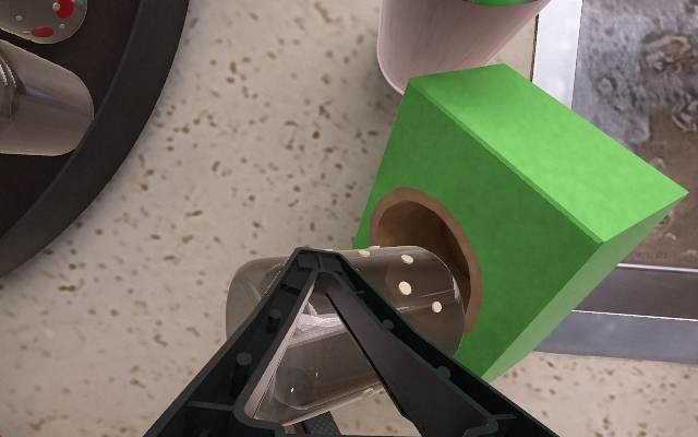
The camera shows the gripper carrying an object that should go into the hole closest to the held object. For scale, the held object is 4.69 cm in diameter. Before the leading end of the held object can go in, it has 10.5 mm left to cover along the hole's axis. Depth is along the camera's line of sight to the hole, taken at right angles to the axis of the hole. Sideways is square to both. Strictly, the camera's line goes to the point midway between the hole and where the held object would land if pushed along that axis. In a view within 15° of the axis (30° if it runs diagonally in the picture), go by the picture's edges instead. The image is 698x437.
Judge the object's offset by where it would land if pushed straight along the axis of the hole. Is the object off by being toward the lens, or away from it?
Toward the lens, 3.9 mm.

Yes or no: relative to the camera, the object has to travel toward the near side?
No

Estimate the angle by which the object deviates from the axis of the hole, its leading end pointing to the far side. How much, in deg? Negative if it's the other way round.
5

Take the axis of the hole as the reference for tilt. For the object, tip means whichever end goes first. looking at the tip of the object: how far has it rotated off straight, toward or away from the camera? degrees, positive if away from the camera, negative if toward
+5°

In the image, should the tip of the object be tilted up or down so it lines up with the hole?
up

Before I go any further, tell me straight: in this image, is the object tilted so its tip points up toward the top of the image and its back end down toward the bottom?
No
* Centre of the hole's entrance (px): [418, 265]
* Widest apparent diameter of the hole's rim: 135 px
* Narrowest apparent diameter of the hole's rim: 82 px
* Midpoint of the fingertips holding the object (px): [294, 324]
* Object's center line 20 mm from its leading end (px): [374, 316]
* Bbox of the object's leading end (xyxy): [382, 246, 466, 368]
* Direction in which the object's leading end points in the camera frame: [0.83, -0.06, 0.55]
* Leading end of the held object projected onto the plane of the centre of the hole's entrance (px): [440, 295]
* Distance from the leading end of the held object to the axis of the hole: 14.1 mm
